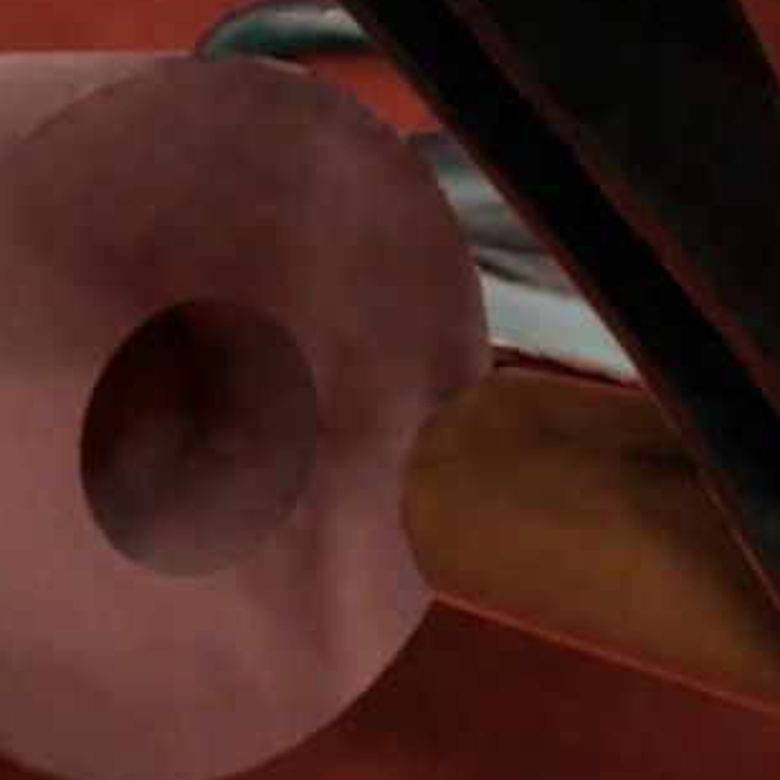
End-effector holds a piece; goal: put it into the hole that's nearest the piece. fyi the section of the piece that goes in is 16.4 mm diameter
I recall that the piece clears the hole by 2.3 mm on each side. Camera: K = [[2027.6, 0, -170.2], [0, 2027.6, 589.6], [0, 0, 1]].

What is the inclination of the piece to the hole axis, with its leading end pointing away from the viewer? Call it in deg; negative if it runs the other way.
-20
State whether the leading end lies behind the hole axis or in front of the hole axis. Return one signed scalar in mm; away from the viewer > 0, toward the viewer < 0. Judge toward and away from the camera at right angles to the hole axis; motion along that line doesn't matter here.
+5.2
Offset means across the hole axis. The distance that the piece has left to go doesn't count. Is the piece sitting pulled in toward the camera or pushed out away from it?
Pushed out away from the camera, 5.2 mm.
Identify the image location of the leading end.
[430, 471]
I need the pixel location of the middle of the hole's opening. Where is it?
[202, 439]
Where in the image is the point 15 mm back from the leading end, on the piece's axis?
[642, 529]
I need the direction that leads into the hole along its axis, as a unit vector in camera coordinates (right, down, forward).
[-0.40, -0.23, 0.88]
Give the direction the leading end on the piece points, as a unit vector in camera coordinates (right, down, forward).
[-0.67, -0.28, 0.68]
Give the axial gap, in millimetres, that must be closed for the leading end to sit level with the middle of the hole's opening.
18.6 mm
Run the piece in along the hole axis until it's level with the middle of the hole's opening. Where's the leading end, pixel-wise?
[265, 427]
